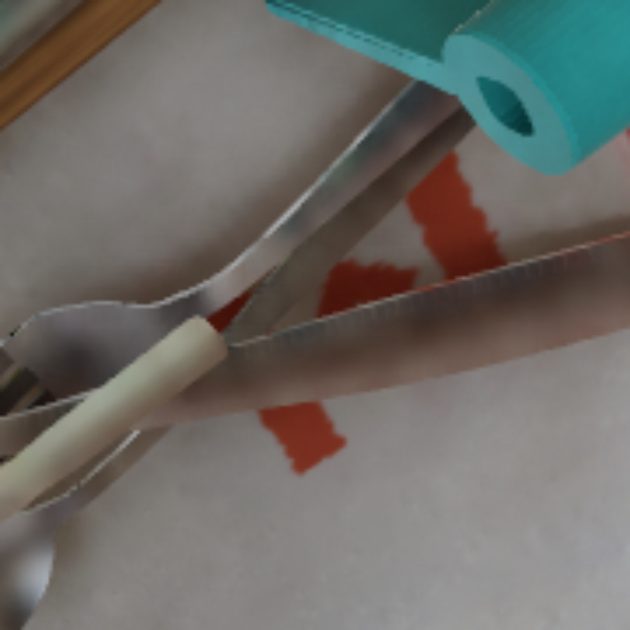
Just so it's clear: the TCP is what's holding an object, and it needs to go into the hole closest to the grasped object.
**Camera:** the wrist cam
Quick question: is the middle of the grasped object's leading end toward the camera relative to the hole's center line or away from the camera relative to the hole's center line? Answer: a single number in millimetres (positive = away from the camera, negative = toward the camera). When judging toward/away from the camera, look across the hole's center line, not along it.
5

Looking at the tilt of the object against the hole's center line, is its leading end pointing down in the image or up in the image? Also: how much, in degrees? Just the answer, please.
down, 0.8 degrees

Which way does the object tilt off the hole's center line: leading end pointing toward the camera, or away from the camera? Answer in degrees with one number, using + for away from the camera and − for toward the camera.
-0.4

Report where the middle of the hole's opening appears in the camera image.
(505,106)

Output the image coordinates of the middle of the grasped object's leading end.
(215,332)

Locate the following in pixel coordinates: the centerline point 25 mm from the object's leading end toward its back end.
(34,469)

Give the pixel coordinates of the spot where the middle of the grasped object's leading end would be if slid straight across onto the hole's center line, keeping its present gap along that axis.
(219,329)

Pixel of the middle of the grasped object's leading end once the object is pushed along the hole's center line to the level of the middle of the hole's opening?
(490,116)
